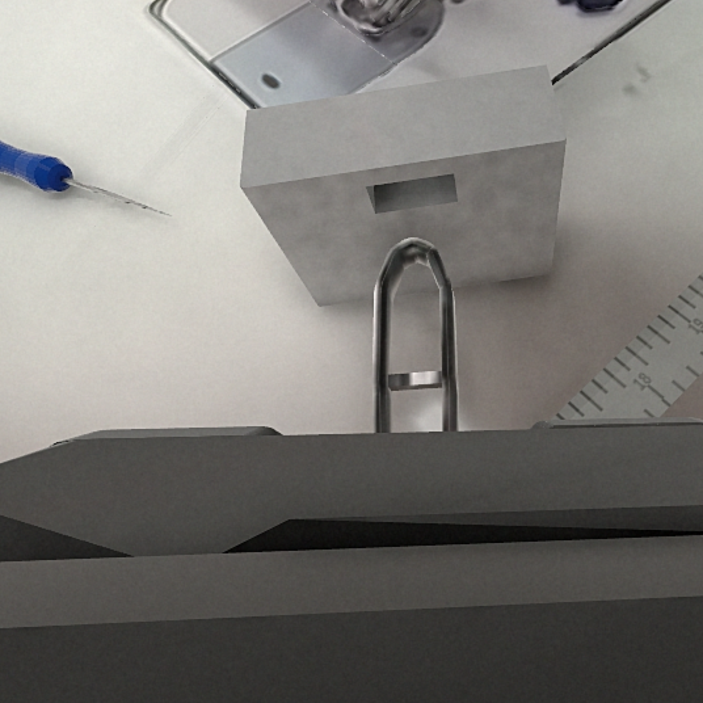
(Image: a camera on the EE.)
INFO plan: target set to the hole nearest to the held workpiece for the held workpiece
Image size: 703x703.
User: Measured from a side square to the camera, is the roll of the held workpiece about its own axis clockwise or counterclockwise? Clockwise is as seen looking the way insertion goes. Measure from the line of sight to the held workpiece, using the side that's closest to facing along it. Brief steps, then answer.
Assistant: Across its leading end, its midline runs from (401, 246) to (429, 244)
Square to the camera, that would run from (400, 244) to (429, 245)
So it's rolled about 10° counterclockwise
Final answer: Counterclockwise
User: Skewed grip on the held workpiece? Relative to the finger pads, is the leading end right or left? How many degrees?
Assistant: 1° right
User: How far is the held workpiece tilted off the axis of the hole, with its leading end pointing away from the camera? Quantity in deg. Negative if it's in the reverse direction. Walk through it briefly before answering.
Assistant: If it were straight, the held workpiece would be seen about 54° from end-on
It's seen about 59° from end-on
Its rear end leans 59 - 54 = 5° farther from the camera, so its leading end points closer to the camera
Final answer: -5
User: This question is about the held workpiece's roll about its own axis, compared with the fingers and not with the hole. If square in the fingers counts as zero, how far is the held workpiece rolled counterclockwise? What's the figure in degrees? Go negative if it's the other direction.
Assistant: 8
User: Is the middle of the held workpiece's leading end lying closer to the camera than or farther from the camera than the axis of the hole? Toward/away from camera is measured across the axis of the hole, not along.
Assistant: Farther
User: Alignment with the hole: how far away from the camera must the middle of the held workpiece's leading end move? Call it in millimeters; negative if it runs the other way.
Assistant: -12.1
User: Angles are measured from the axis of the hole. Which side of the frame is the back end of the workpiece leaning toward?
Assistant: Left
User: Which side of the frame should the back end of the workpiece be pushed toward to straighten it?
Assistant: Right
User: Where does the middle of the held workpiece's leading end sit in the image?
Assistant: (415, 245)
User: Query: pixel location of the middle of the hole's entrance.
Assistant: (413, 194)
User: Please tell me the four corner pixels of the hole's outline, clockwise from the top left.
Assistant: (365, 186), (454, 173), (457, 201), (375, 213)
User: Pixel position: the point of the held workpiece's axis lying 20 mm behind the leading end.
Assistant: (414, 314)
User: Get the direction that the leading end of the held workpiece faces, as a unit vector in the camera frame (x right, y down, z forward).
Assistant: [-0.02, -0.93, 0.38]
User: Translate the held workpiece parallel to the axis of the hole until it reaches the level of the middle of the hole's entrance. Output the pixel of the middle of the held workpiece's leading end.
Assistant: (413, 225)
